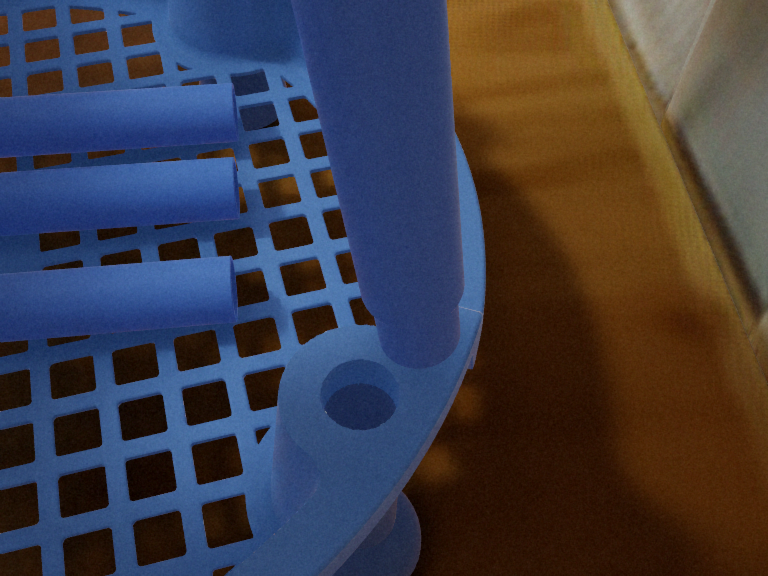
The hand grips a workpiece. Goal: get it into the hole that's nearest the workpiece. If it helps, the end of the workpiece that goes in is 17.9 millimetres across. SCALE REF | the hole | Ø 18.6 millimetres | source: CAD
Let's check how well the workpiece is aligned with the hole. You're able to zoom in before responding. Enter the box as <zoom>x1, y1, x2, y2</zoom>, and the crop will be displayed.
<zoom>190, 120, 570, 500</zoom>
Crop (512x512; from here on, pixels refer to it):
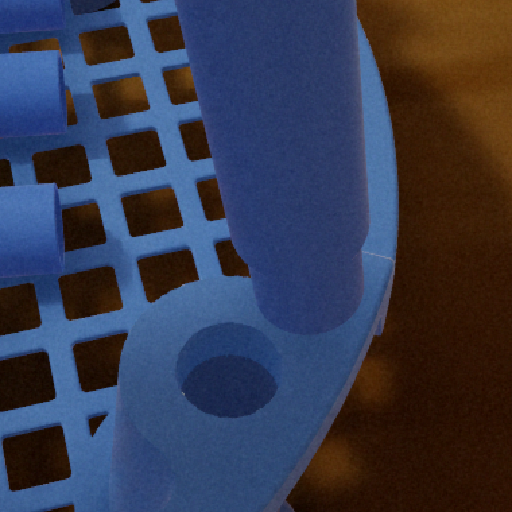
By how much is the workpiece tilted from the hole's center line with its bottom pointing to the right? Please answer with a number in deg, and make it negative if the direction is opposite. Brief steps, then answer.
Bottom at (309, 289)
50 mm back along its center line: (280, 94)
If it were straight, that would be at (330, 88)
The difference has a component of 50.3 px to the left
At about 7.7 px/mm, that's 50.3 / 7.7 = 6.5 mm
Its rear end leans asin(6.5 / 50) = 7° that way, so its bottom points to the right
So: 7
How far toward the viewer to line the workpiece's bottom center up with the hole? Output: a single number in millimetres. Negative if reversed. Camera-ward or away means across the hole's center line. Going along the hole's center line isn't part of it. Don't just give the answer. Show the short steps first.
Bottom at (309, 289), hole at (229, 368)
Gap along the axis ≈ 21.5 mm
Pushed straight in, it lands at (302, 353)
Its miss has a component of 19.9 px away from the viewer
Scale that way ≈ 5.0 px/mm
Offset = 19.9 / 5.0 = 4.0 mm
So: 4.0
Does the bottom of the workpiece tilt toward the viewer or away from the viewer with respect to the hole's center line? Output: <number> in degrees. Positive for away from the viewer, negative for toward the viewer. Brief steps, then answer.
If it were straight, the workpiece would be seen about 32° from end-on
It's seen about 31° from end-on
Its rear end leans 32 - 31 = 1° toward the viewer, so its bottom points away from the viewer
So: 1
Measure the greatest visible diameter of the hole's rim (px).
107
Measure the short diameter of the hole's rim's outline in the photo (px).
94
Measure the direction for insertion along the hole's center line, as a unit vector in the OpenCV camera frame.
[-0.02, 0.57, 0.82]
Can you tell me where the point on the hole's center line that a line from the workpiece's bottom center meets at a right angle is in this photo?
(229, 306)
